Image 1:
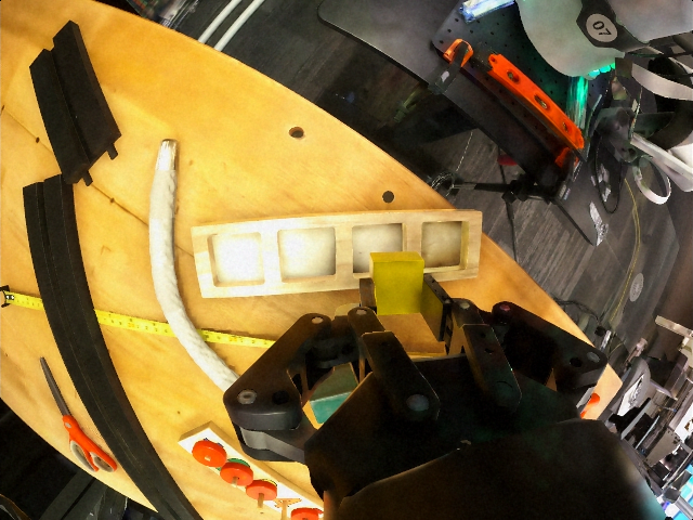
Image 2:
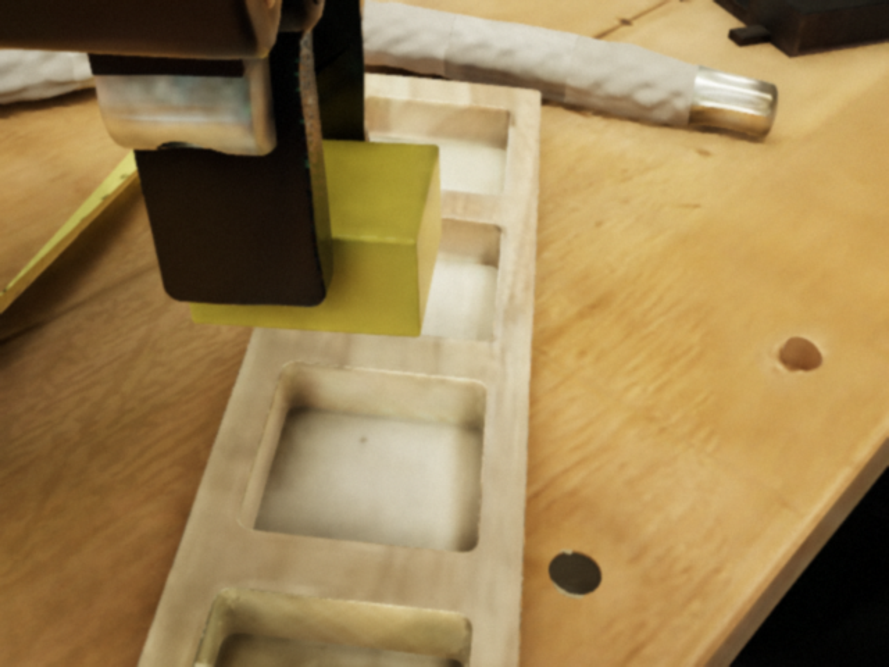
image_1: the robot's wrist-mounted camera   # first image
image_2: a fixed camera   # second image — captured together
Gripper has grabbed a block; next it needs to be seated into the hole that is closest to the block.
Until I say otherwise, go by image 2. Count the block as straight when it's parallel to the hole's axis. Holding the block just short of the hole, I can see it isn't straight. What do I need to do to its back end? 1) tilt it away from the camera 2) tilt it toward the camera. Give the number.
2
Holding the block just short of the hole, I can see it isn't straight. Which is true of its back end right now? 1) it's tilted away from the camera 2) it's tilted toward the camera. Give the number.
1
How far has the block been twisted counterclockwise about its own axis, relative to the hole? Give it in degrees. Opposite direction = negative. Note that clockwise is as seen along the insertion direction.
-1
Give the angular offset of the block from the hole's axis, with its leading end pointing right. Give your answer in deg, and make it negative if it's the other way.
3
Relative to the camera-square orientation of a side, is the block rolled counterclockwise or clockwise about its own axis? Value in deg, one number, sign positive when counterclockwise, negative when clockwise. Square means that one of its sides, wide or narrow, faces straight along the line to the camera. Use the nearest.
-13
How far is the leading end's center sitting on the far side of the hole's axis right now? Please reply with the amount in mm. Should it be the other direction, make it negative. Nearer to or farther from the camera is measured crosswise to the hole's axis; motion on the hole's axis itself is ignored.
1.7
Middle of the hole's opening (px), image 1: (379, 250)
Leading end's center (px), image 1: (392, 277)
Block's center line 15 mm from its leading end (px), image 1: (397, 287)
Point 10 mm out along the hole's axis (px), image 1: (383, 254)
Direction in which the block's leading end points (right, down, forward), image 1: [-0.04, -0.32, 0.95]
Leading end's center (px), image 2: (324, 277)
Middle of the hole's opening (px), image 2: (372, 449)
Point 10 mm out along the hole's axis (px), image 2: (373, 408)
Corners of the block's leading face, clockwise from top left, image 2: (241, 223), (441, 234), (421, 339), (191, 325)
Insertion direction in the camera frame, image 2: [-0.07, 0.75, 0.66]
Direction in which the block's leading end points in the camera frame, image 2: [-0.01, 0.80, 0.59]
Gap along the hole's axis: 36.1 mm
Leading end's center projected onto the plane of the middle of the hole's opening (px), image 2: (325, 442)
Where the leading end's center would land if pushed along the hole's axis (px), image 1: (379, 262)
